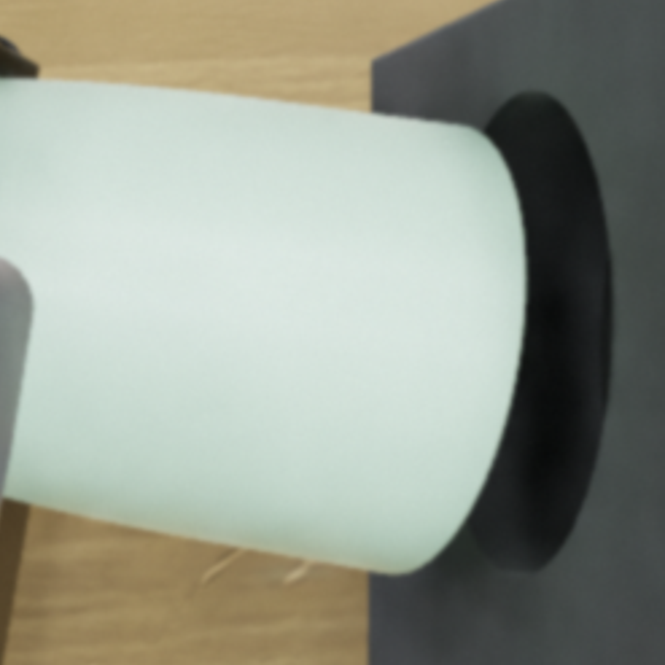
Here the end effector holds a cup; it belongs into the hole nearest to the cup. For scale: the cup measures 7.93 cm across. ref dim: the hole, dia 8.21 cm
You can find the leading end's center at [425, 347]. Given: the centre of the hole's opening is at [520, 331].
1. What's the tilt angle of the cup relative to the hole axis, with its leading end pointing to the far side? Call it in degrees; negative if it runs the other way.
5
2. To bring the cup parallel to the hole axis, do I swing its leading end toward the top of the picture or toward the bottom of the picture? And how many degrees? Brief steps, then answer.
Leading end at [425, 347]
50 mm back along its center line: [145, 304]
If it were straight, that would be at [135, 341]
The difference has a component of 37.4 px toward the top of the picture
At about 6.07 px/mm, that's 37.4 / 6.07 = 6.2 mm
Its tail end leans asin(6.2 / 50) = 7° that way, so its leading end points toward the bottom of the picture
Final answer: 7° up
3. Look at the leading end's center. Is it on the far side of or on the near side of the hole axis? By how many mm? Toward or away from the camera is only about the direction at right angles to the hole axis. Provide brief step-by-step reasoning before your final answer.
Leading end at [425, 347], hole at [520, 331]
Gap along the axis ≈ 8.2 mm
Pushed straight in, it lands at [470, 349]
Its miss has a component of 49.1 px to the far side
Scale that way ≈ 2.0 px/mm
Offset = 49.1 / 2.0 = 24.6 mm
Final answer: 24.6 mm to the far side
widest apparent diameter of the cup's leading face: 452 px
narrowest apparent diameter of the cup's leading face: 181 px
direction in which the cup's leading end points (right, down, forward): [0.85, 0.16, 0.51]
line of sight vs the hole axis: 70°
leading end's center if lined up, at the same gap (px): [473, 330]
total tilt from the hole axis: 8°
